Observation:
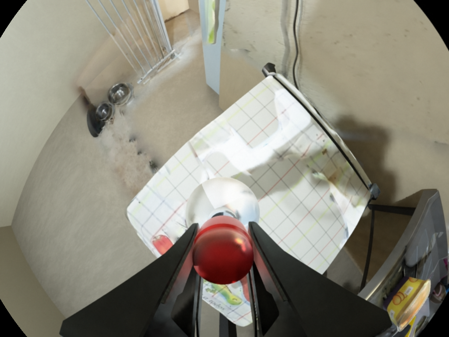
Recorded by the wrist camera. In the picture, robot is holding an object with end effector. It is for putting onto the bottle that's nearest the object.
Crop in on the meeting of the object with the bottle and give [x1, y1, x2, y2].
[150, 180, 250, 280]
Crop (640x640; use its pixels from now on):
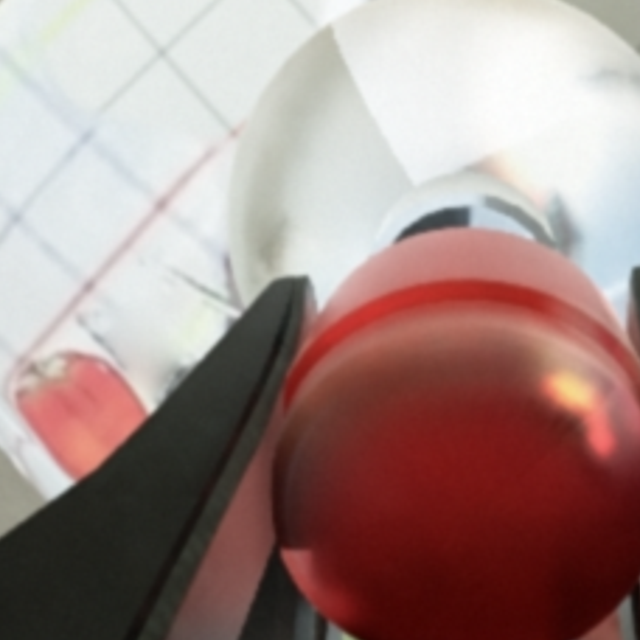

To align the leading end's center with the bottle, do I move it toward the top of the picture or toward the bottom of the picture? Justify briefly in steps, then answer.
Leading end at (468, 379), bottle at (465, 290)
Gap along the axis ≈ 26.5 mm
Pushed straight on, it lands at (467, 305)
Its miss has a component of 14.1 px toward the bottom of the picture
Scale that way ≈ 8.7 px/mm
Offset = 14.1 / 8.7 = 1.6 mm
=> Up

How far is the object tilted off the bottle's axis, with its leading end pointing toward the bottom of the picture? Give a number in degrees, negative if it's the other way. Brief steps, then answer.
Leading end at (468, 379)
30 mm back along its center line: (468, 520)
If it were straight, that would be at (468, 523)
The difference has a component of 2.6 px toward the top of the picture
At about 13.92 px/mm, that's 2.6 / 13.92 = 0.2 mm
Its rear end leans asin(0.2 / 30) = 0° that way
=> 0
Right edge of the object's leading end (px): (628, 376)
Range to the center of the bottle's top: 12.7 cm
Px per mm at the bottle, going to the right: 9.1
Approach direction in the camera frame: [-0.01, 0.08, 1.00]
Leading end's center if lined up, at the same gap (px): (464, 361)
